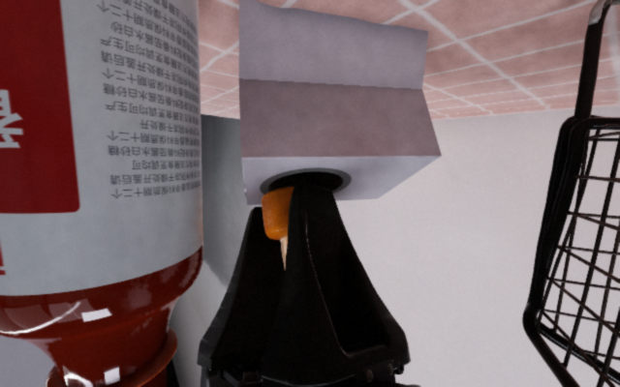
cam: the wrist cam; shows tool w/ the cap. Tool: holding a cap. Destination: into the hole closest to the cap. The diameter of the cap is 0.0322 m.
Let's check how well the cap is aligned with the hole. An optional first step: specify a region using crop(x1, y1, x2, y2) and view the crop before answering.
crop(200, 110, 360, 270)
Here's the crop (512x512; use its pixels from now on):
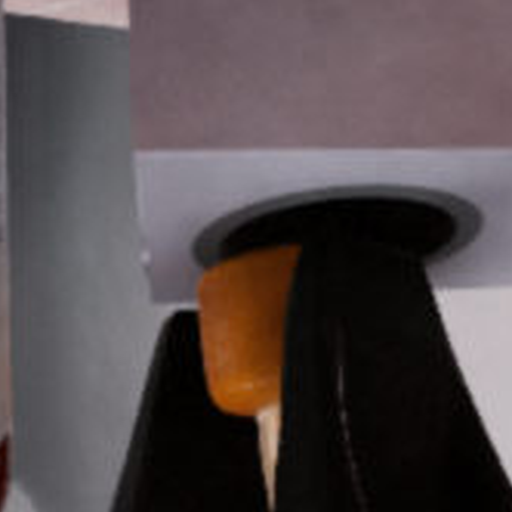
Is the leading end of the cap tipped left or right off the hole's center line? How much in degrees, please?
left, 1 degree
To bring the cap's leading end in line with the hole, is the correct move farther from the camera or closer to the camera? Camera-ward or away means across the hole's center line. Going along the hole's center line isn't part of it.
closer
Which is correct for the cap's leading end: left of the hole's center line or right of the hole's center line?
left
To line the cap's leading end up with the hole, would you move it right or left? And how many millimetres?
right, 8 mm
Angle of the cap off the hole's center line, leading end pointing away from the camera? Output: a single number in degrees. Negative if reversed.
1
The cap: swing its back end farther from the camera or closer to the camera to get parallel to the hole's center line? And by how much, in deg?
farther, 1 degree
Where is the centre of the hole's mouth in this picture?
(338, 243)
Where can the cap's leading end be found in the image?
(294, 276)
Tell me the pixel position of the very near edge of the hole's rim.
(338, 198)
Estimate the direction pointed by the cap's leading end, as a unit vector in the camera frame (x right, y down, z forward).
[-0.13, -0.94, 0.31]
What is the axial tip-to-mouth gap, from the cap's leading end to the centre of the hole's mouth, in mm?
1 mm
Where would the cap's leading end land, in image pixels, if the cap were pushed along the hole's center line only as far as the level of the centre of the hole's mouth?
(293, 270)
